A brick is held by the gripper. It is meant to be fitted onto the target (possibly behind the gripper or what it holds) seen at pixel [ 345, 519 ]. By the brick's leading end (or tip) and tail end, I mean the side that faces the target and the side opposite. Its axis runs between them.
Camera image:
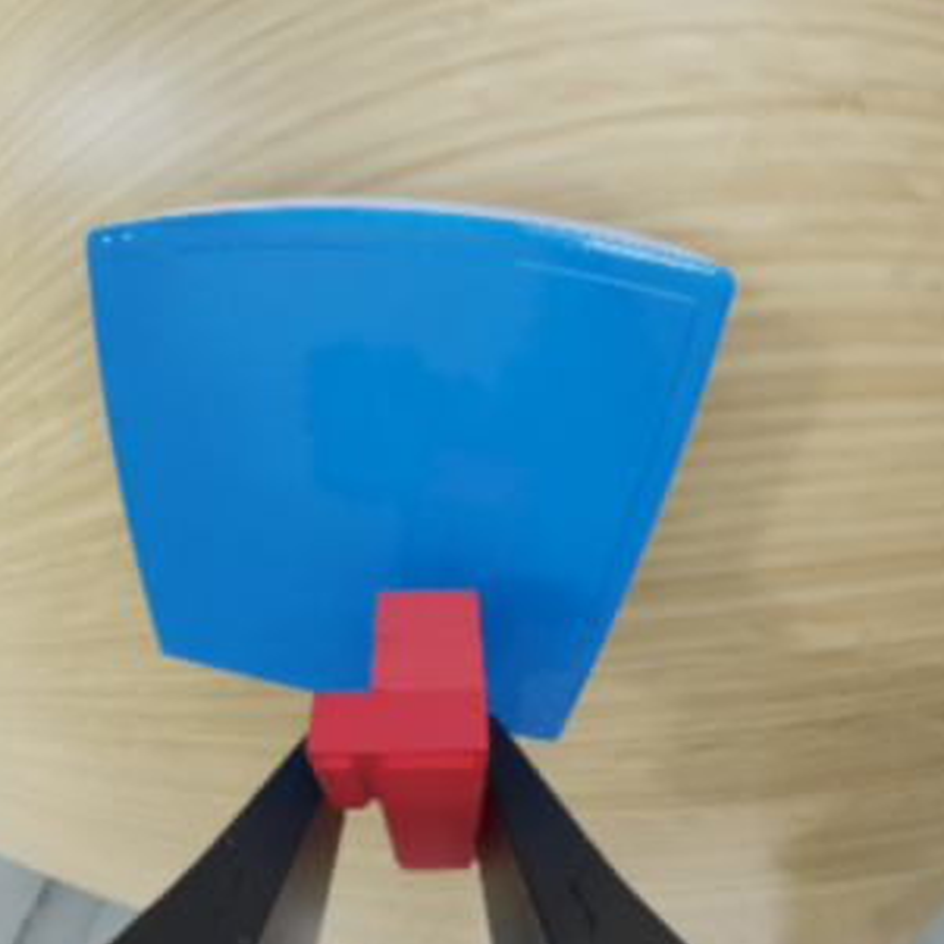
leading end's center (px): (431, 678)
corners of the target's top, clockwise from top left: (78, 227), (731, 282), (556, 755), (159, 655)
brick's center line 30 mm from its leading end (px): (432, 827)
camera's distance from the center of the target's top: 10.7 cm
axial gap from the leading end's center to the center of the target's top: 11.8 mm
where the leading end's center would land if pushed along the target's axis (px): (443, 637)

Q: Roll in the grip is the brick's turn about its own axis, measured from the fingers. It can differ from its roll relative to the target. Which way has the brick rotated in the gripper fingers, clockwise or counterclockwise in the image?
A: Counterclockwise

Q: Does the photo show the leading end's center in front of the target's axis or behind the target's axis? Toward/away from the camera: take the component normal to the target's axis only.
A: behind

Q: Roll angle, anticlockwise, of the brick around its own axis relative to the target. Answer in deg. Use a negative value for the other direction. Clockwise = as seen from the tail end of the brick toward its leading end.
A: +8

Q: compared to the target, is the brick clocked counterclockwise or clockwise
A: counterclockwise

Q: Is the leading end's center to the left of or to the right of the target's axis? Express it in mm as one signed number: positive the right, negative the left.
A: +26.5

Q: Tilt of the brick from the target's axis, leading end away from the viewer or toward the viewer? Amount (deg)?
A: toward, 3°

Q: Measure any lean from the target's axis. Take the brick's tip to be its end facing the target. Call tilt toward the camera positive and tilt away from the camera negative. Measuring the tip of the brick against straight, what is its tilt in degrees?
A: +3°

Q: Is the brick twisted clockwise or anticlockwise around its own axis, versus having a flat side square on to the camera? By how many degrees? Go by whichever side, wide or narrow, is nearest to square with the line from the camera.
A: anticlockwise, 2°
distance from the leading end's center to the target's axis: 31.9 mm
